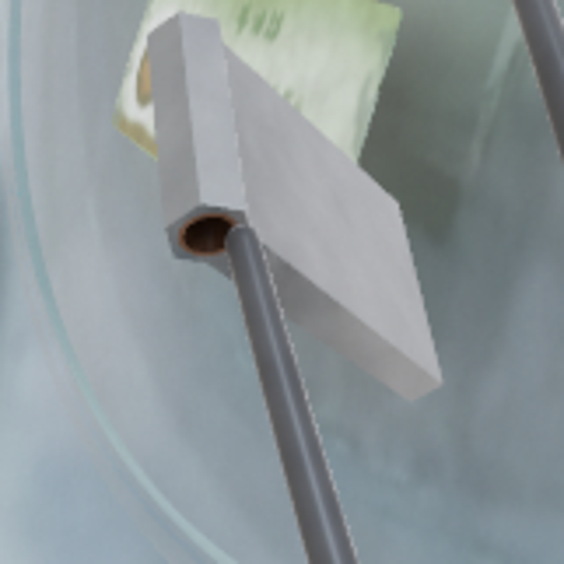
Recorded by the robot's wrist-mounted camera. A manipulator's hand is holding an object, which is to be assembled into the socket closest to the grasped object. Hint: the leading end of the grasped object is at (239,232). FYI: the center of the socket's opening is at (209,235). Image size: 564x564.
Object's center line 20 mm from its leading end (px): (273,354)
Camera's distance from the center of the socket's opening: 17.5 cm
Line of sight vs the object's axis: 46.5 deg
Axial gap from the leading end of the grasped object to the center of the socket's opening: 1.2 mm
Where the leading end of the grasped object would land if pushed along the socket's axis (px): (238,225)

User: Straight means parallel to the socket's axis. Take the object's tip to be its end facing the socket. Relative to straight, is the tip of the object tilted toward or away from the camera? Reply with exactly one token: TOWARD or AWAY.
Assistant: AWAY
